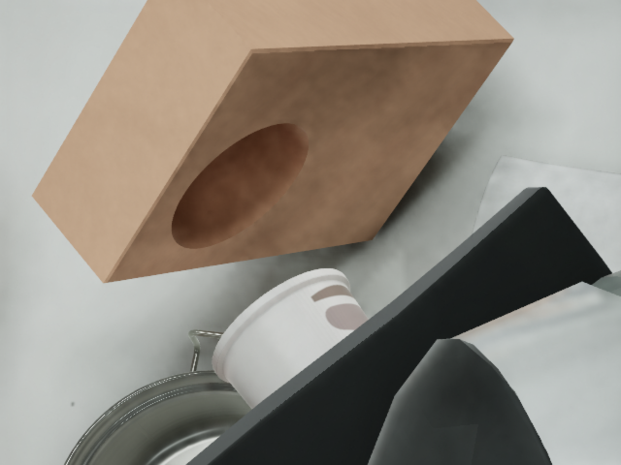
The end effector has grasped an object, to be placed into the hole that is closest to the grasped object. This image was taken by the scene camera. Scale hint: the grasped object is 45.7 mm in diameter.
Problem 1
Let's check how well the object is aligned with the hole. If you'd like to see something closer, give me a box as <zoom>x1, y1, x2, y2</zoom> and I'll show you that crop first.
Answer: <zoom>30, 70, 400, 440</zoom>
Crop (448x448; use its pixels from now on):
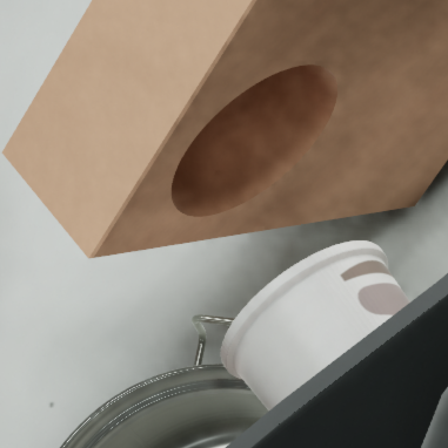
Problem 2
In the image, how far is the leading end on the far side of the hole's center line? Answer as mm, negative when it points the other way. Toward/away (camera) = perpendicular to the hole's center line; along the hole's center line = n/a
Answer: 1
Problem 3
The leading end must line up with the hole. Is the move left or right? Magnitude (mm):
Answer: right, 17 mm
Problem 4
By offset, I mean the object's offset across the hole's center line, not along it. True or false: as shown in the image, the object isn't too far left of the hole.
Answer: False
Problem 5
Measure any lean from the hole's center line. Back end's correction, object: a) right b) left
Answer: a
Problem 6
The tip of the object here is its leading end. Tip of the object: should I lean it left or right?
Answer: Left.
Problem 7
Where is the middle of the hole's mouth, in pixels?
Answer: (255, 142)
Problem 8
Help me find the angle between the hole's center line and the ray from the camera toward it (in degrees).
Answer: 64°
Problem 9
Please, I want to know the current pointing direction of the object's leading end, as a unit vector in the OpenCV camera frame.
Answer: [-0.56, -0.72, 0.41]
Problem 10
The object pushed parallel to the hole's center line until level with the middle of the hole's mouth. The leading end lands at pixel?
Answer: (202, 190)
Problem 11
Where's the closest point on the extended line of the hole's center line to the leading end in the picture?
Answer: (356, 256)
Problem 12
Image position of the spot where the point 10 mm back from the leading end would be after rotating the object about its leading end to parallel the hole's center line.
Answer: (327, 336)
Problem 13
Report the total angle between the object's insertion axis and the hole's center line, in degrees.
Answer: 3°
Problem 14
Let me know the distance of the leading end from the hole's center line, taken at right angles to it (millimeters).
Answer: 17 mm
